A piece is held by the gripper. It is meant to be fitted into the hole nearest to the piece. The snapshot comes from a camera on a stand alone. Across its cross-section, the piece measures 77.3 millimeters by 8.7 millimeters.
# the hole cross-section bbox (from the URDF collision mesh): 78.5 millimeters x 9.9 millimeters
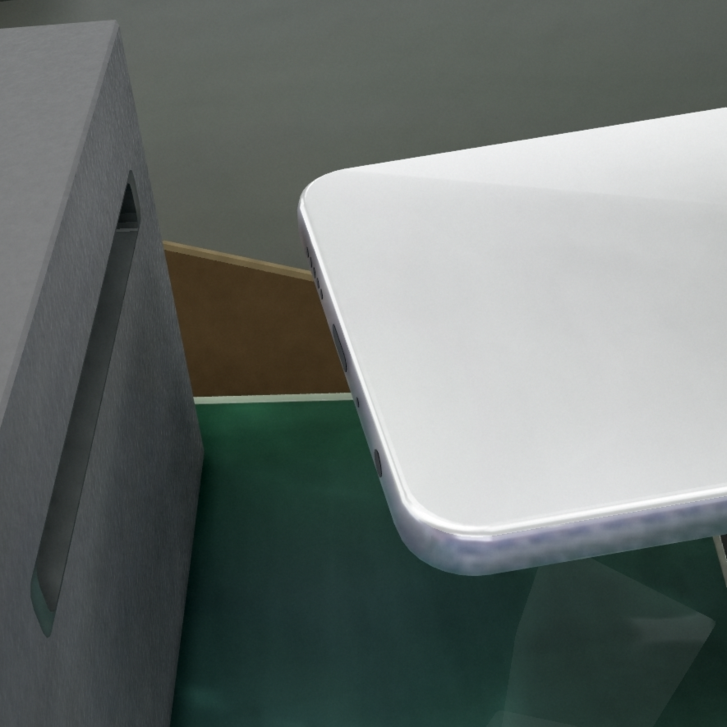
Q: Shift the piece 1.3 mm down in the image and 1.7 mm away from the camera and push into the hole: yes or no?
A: No. Swing the piece's rear end 8° down in the image and 11° towards the camera, pivoting on its leading end. Then make that move, and guide it straight in.
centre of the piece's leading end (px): (339, 349)
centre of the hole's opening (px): (96, 366)
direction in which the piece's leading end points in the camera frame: [-0.99, 0.16, -0.03]
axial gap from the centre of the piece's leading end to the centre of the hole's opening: 34.7 mm
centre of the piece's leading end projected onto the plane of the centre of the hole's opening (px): (93, 357)
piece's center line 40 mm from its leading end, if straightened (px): (645, 340)
